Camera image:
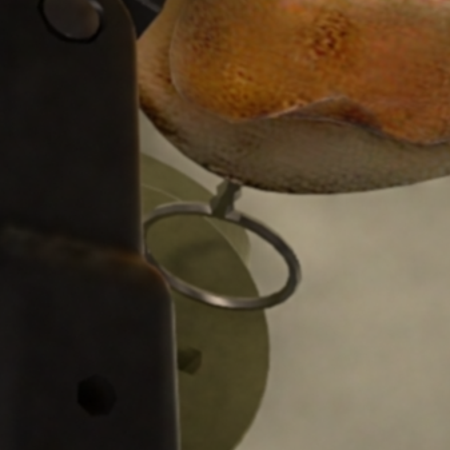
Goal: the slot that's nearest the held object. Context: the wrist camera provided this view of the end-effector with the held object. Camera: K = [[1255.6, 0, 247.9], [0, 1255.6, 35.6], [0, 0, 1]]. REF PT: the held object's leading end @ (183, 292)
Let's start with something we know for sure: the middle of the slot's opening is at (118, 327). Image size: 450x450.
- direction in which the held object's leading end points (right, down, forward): [-0.42, 0.54, 0.73]
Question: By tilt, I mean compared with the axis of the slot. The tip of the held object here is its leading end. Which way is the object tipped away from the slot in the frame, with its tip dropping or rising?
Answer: dropping
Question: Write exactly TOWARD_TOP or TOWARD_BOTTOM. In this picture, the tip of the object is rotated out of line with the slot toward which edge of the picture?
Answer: TOWARD_BOTTOM
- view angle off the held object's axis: 32 deg
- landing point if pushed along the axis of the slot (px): (177, 298)
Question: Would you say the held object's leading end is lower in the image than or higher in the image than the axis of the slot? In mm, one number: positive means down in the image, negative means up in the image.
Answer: -6.0
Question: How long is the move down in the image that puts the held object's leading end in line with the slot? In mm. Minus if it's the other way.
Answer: 6.0
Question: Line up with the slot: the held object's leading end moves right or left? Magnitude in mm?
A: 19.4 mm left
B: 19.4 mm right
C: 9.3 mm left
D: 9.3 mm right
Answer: C
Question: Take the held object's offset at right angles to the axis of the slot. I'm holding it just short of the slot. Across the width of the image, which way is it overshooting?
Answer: To the right.
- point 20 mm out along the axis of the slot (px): (160, 279)
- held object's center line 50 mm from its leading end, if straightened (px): (315, 149)
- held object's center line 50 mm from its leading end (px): (333, 137)
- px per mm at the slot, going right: 6.4
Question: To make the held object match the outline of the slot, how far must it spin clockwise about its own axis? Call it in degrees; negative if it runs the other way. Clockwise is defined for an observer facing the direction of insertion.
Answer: 0
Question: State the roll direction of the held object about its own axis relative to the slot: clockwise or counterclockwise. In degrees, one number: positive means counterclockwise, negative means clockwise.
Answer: 0
